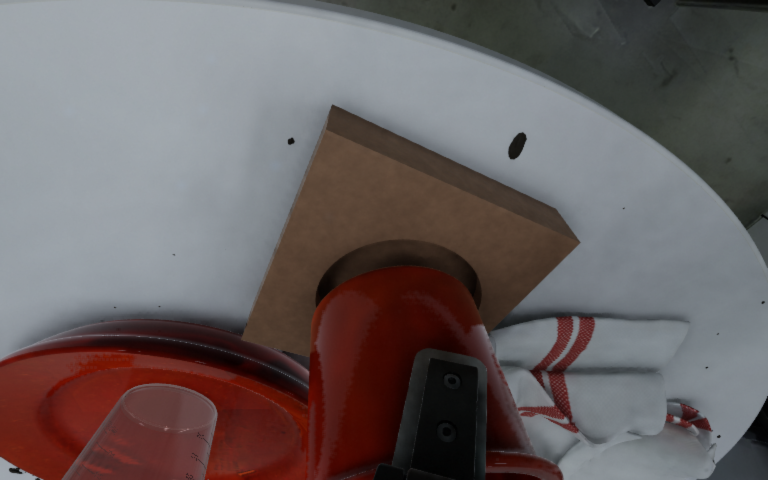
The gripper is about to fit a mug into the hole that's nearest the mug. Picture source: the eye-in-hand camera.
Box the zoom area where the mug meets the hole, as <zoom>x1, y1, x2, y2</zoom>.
<zoom>180, 130, 530, 480</zoom>
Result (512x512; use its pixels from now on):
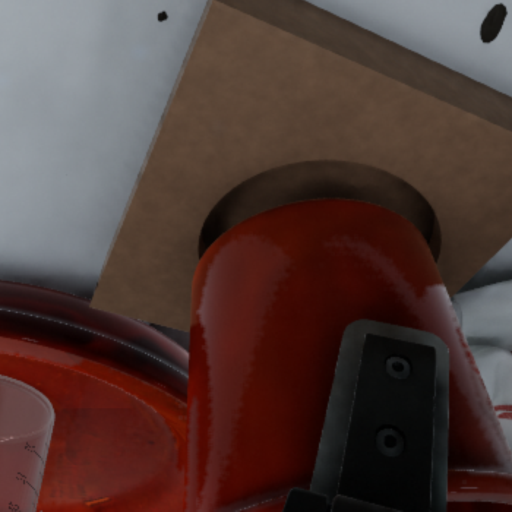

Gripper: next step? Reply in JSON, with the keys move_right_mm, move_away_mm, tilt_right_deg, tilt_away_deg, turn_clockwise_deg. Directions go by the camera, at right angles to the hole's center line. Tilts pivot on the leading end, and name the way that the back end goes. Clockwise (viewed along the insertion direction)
{"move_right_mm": 3.2, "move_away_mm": -1.5, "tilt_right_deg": -5, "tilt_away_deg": -5, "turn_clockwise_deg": 0}

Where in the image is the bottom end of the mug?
[311, 275]

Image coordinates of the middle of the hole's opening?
[319, 255]

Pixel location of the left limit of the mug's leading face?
[198, 291]

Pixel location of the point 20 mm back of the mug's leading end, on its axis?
[321, 327]

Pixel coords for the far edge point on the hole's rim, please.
[324, 328]

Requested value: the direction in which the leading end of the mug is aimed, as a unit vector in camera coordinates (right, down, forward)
[-0.13, -0.66, 0.74]

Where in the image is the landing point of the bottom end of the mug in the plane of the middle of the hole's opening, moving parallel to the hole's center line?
[310, 259]
